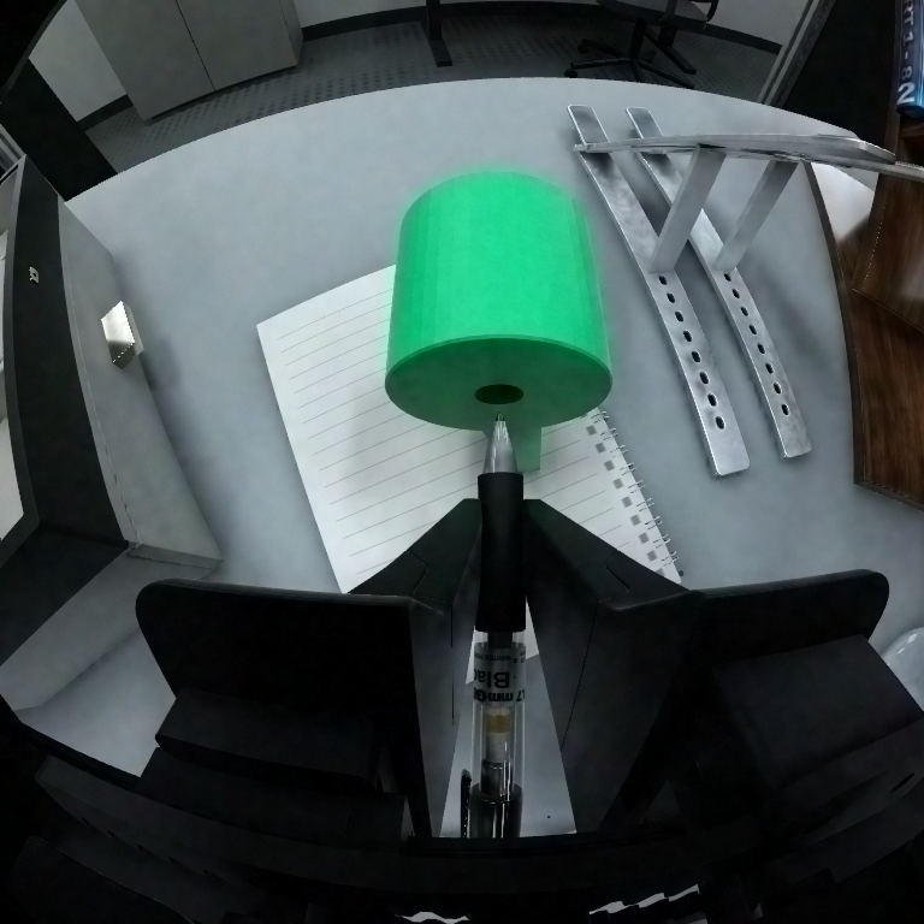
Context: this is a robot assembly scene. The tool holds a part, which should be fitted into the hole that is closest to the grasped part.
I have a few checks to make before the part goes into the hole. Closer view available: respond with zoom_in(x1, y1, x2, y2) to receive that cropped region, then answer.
zoom_in(390, 320, 620, 550)
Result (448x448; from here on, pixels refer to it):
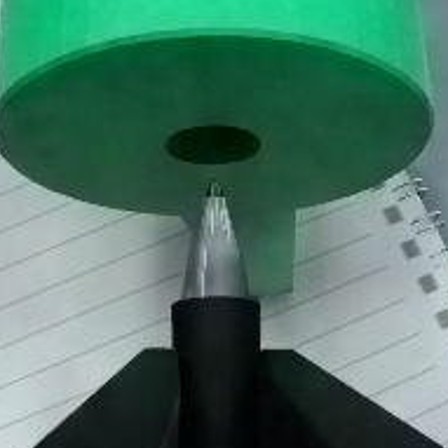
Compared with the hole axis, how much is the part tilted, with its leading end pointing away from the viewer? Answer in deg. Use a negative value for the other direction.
-1
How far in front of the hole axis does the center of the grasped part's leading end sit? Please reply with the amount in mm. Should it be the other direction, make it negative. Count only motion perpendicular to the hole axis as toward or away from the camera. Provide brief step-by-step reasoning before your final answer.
Leading end at (214, 179), hole at (212, 146)
Gap along the axis ≈ 2.7 mm
Pushed straight in, it lands at (214, 159)
Its miss has a component of 14.0 px away from the viewer
Scale that way ≈ 3.07 px/mm
Offset = 14.0 / 3.07 = 4.6 mm
Answer: -4.6
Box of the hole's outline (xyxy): [164, 125, 261, 164]
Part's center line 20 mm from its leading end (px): (216, 331)
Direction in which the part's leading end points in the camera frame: [0.01, -0.97, 0.25]
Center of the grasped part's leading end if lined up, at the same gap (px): (213, 165)
